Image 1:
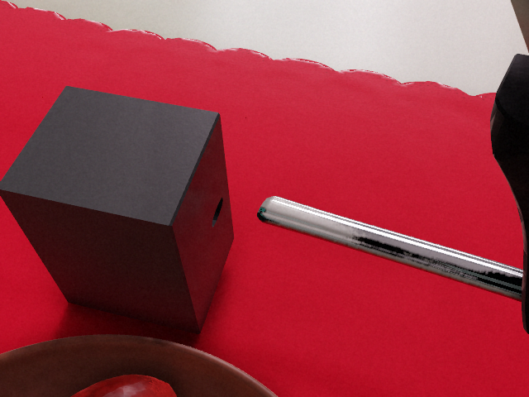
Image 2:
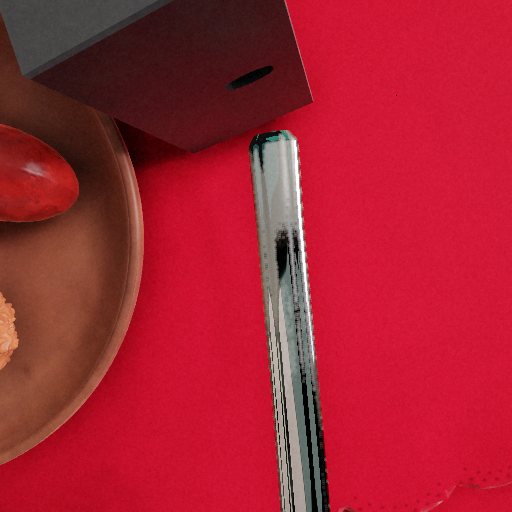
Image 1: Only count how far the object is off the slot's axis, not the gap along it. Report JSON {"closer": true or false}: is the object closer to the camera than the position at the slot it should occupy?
{"closer": true}
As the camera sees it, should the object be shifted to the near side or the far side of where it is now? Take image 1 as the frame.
the far side
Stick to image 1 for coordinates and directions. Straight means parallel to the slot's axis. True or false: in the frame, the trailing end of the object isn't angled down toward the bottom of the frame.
False
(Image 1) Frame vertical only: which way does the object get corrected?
Toward the bottom
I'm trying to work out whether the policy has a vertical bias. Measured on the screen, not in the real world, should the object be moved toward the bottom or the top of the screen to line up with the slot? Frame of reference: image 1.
Bottom
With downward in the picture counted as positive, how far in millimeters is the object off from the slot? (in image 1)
-4.5 mm
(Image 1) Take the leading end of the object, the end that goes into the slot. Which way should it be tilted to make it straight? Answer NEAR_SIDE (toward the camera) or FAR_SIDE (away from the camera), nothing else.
NEAR_SIDE
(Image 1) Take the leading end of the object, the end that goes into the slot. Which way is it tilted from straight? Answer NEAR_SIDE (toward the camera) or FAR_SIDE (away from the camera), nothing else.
FAR_SIDE
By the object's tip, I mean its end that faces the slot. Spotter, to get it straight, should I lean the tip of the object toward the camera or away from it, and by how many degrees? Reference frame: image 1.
Toward the camera, 15°
